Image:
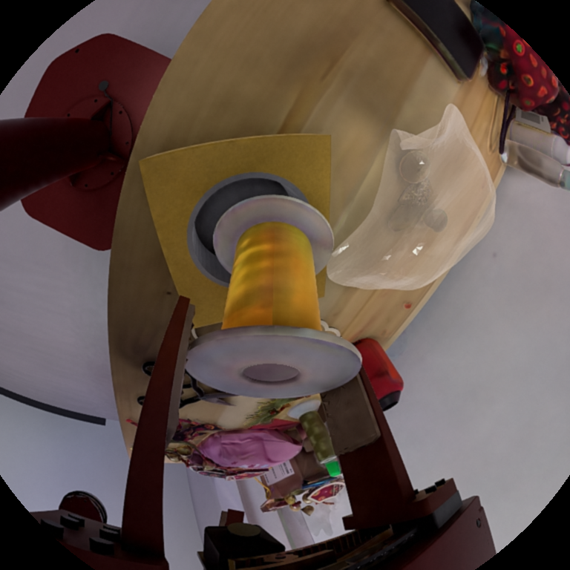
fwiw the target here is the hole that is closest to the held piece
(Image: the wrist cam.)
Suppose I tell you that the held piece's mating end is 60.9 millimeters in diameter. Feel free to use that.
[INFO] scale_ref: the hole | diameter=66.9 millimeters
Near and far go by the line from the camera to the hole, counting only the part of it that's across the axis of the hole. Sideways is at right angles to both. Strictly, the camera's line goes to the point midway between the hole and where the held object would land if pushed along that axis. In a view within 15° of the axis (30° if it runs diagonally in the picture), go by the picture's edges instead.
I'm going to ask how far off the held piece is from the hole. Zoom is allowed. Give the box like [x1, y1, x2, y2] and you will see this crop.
[50, 130, 390, 470]
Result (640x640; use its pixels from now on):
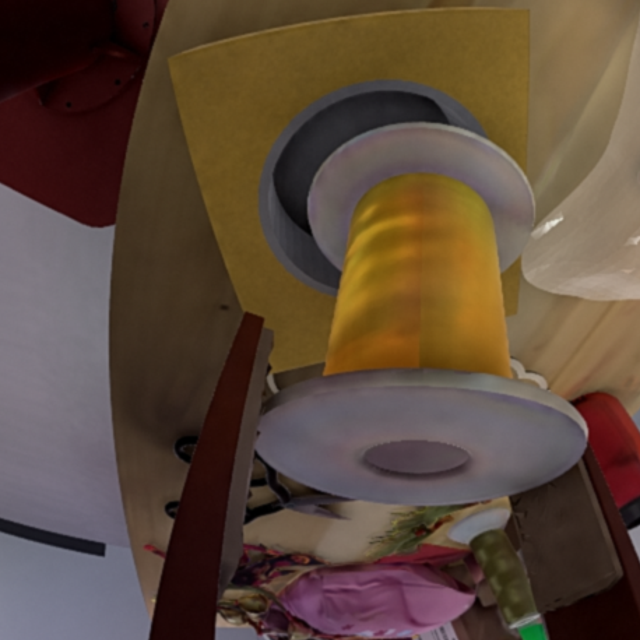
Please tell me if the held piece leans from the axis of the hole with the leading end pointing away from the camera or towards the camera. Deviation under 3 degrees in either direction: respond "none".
towards
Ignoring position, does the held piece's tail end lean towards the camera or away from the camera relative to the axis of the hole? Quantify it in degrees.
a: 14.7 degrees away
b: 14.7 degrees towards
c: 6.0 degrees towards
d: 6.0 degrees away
d
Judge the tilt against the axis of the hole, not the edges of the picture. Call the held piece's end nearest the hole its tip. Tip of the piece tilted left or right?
Right
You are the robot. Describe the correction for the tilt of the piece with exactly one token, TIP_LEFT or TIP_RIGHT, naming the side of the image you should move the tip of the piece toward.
TIP_LEFT
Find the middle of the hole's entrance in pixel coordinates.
[383, 201]
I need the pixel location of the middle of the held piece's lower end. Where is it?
[420, 219]
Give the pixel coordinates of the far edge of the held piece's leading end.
[459, 288]
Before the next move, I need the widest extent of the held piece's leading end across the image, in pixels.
225 px
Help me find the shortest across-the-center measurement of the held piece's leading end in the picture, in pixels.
171 px
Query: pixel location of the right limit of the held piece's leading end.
[532, 190]
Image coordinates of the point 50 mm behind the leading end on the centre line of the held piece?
[414, 388]
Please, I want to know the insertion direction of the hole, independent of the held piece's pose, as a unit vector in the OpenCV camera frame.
[-0.30, -0.57, 0.76]
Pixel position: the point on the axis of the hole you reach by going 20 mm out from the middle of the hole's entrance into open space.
[398, 232]
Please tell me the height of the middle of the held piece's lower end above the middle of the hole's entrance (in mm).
15.4 mm
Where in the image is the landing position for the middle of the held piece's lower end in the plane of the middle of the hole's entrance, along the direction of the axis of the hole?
[407, 197]
